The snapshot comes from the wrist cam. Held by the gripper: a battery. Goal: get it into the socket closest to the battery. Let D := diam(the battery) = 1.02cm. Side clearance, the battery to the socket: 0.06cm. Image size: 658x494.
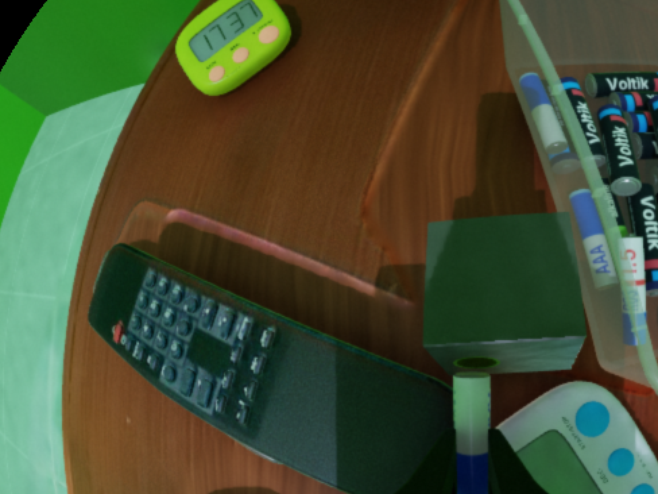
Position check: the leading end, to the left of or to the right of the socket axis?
left

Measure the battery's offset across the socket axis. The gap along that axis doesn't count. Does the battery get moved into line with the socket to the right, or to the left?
right

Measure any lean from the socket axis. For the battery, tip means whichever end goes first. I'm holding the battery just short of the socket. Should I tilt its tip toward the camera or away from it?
Away from the camera.

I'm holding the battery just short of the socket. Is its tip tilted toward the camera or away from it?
Toward the camera.
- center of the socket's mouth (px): (476, 363)
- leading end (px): (471, 373)
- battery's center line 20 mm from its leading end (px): (472, 442)
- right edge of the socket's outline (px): (496, 362)
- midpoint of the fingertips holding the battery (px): (472, 444)
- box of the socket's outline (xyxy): [456, 357, 496, 367]
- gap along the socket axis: 3.6 mm
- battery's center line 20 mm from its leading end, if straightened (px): (472, 445)
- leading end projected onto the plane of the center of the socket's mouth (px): (471, 361)
